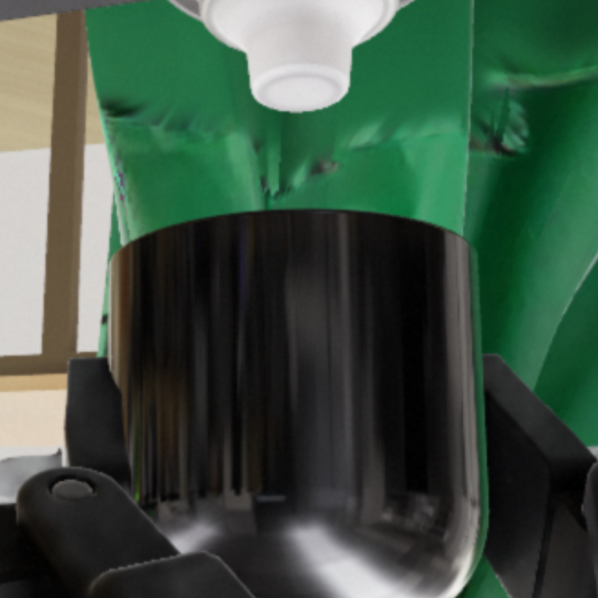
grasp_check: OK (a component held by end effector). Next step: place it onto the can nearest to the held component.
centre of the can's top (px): (299,93)
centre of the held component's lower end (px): (288,268)
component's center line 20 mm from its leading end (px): (291,401)
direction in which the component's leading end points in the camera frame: [0.02, -0.97, 0.25]
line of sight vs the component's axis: 73°
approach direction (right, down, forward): [0.03, -0.96, 0.27]
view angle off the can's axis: 64°
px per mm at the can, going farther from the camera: 2.8
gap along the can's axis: 31.6 mm
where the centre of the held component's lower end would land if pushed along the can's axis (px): (285,74)
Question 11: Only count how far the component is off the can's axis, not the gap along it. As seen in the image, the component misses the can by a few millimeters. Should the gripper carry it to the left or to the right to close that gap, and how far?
To the right, 2.1 mm
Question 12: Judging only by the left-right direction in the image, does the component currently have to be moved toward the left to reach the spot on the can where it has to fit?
No
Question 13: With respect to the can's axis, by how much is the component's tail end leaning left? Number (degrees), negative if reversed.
0
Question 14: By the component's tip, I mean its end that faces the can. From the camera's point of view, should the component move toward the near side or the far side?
Toward the far side.
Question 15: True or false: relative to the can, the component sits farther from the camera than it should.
False
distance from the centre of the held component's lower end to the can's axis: 6.9 mm
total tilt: 1°
